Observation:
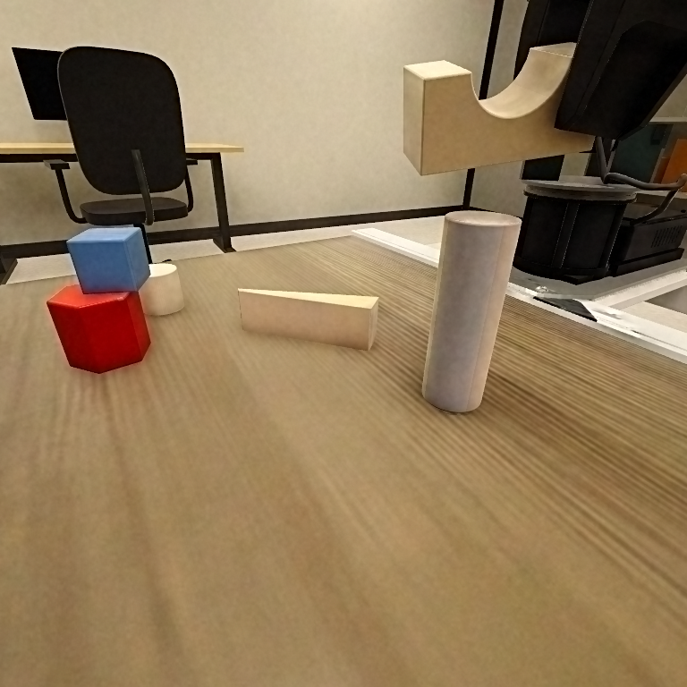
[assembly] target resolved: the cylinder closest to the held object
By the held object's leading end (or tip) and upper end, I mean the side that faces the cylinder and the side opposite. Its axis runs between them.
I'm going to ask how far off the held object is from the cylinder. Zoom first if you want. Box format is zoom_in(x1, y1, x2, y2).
zoom_in(340, 40, 650, 350)
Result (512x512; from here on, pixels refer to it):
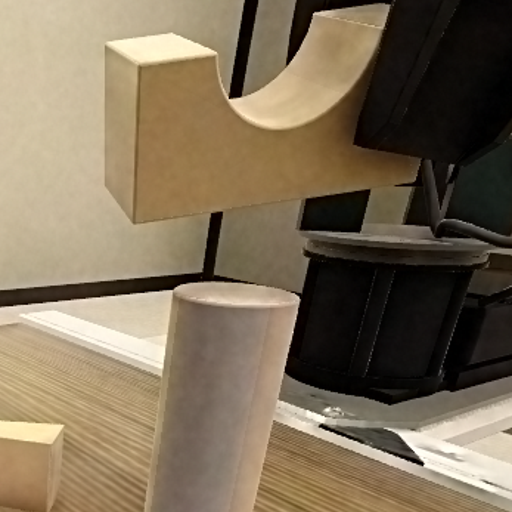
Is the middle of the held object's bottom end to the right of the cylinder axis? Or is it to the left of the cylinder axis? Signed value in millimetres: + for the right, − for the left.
-1.2
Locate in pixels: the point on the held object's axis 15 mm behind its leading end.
(258,110)
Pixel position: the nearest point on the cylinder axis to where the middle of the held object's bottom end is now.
(254,184)
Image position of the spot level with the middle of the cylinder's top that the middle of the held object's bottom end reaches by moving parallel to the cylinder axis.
(230,288)
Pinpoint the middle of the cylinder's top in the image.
(235,290)
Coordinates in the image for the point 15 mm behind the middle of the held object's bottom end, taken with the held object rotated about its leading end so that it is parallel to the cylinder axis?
(262,108)
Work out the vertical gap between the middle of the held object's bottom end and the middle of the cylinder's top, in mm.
23.3 mm
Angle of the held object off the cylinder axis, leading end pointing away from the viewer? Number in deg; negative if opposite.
15
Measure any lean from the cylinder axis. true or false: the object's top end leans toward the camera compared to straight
true
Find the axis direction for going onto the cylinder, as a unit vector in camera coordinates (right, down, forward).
[-0.02, 0.88, 0.48]
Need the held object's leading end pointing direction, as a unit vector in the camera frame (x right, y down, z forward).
[0.11, 0.74, 0.67]
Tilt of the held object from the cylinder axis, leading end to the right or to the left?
right
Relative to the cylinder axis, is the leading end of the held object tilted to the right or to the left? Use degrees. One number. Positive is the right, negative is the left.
2
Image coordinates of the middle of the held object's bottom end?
(248,184)
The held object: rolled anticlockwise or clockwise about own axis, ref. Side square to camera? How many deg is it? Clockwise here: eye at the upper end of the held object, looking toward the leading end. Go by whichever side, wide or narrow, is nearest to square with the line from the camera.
anticlockwise, 24°
